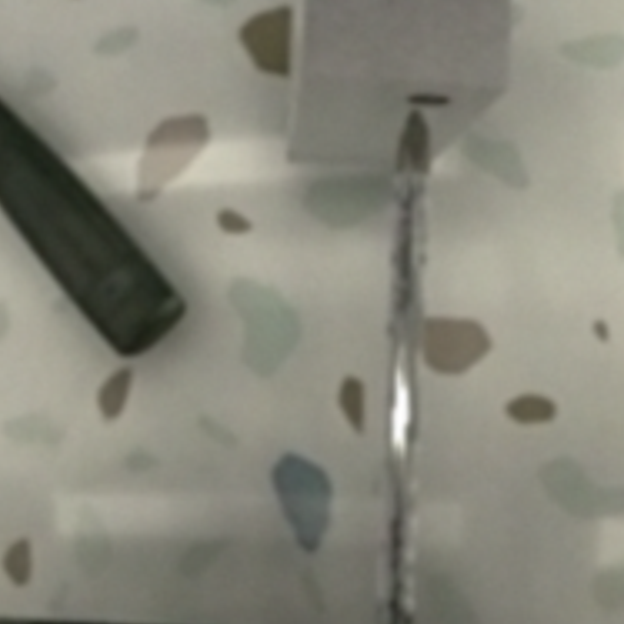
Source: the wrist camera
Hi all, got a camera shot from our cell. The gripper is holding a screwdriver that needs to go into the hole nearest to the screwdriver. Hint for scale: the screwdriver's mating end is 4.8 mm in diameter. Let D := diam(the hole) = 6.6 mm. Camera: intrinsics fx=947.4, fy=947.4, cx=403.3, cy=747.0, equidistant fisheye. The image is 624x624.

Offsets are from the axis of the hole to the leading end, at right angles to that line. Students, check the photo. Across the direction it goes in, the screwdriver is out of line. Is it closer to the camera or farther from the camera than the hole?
Closer
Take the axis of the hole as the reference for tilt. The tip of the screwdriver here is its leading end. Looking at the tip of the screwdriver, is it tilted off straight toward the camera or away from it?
Away
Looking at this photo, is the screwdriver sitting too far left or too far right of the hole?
It's sitting too far left.
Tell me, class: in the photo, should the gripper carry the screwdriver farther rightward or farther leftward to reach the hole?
It should carry it farther rightward.
